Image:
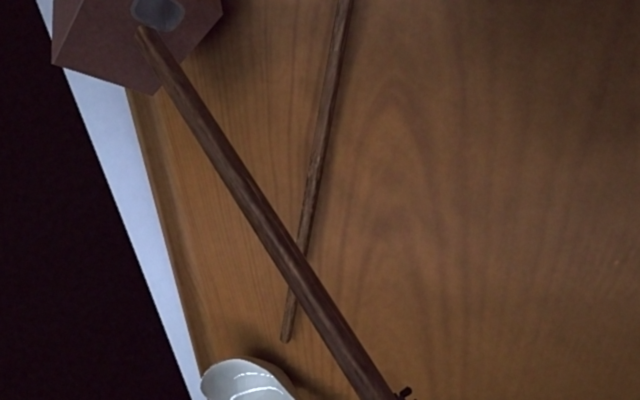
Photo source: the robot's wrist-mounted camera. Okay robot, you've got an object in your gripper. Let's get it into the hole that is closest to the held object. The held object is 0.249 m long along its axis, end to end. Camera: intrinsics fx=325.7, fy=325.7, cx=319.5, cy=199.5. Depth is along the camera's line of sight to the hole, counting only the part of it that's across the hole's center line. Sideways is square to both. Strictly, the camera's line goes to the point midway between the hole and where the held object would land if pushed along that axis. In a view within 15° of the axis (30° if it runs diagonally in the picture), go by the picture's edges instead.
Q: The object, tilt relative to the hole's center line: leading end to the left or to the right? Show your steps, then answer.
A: Leading end at (144, 34)
50 mm back along its center line: (233, 172)
If it were straight, that would be at (158, 199)
The difference has a component of 75.7 px to the right
At about 4.37 px/mm, that's 75.7 / 4.37 = 17.3 mm
Its rear end leans asin(17.3 / 50) = 20° that way, so its leading end points to the left
Answer: Left
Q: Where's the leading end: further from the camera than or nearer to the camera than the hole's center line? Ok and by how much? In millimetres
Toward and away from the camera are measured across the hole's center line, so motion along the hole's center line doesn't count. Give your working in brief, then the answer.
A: Leading end at (144, 34), hole at (158, 11)
Gap along the axis ≈ 11.0 mm
Pushed straight in, it lands at (142, 4)
Its miss has a component of 5.2 px nearer to the camera
Scale that way ≈ 2.9 px/mm
Offset = 5.2 / 2.9 = 1.8 mm
Answer: 1.8 mm nearer
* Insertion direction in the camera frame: [-0.22, -0.93, 0.28]
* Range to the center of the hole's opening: 12.3 cm
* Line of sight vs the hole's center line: 42°
